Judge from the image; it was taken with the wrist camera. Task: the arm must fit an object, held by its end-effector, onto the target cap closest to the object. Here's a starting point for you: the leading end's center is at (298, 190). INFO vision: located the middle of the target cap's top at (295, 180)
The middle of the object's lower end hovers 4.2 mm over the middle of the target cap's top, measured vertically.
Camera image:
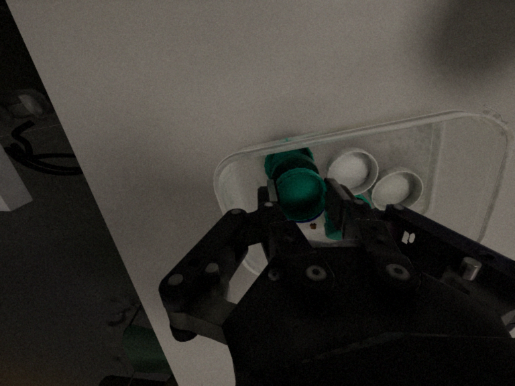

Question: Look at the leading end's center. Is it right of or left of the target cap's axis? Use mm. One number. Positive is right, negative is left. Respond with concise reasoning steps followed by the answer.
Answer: Leading end at (298, 190), target cap at (295, 180)
Gap along the axis ≈ 4.2 mm
Pushed straight on, it lands at (297, 188)
Its miss has a component of 0.9 px right
Scale that way ≈ 1.29 px/mm
Offset = 0.9 / 1.29 = 0.7 mm
Answer: +0.7
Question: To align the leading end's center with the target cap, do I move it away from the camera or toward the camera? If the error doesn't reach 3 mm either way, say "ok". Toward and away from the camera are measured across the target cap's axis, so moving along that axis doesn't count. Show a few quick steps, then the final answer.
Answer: Leading end at (298, 190), target cap at (295, 180)
Gap along the axis ≈ 4.2 mm
Pushed straight on, it lands at (297, 188)
Its miss has a component of 7.9 px away from the camera
Scale that way ≈ 1.13 px/mm
Offset = 7.9 / 1.13 = 7.0 mm
Answer: Toward
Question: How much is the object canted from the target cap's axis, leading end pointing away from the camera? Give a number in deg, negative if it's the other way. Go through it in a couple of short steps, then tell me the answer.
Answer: If it were straight, the object would be seen about 28° from end-on
It's seen about 28° from end-on
Its rear end leans 28 - 28 = 0°
Answer: 0
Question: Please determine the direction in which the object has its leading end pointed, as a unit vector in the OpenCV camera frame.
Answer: [0.00, -0.45, 0.89]
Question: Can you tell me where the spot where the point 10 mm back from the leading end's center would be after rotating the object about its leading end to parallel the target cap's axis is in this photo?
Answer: (299, 197)
